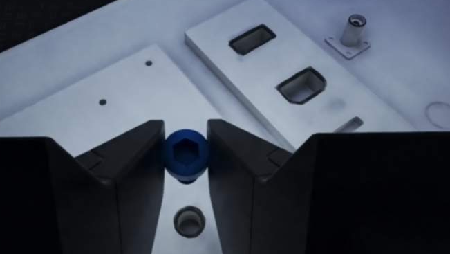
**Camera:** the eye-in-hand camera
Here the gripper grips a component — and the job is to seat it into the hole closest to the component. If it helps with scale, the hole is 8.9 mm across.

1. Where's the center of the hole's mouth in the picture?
(189, 221)

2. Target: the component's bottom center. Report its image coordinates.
(186, 171)

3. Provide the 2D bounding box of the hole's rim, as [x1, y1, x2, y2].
[177, 210, 201, 233]

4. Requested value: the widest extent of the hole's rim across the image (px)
24 px

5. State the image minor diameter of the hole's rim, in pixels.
23 px

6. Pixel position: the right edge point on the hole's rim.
(201, 221)

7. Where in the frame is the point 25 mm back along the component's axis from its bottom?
(186, 154)

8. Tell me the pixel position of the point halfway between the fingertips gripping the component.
(183, 138)

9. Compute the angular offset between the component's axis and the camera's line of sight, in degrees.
11°

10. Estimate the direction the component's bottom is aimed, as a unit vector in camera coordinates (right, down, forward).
[0.00, 0.30, 0.95]

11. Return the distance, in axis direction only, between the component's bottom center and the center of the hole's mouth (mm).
30.2 mm

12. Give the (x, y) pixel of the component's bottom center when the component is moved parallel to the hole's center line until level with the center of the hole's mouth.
(188, 205)

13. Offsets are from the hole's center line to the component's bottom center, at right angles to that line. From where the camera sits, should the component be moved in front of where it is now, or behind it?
in front

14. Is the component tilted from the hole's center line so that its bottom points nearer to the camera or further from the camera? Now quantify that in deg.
further, 15°

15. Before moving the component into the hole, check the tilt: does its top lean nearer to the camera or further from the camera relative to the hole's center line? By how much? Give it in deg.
nearer, 15°

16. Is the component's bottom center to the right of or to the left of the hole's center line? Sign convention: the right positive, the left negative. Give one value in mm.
-0.2
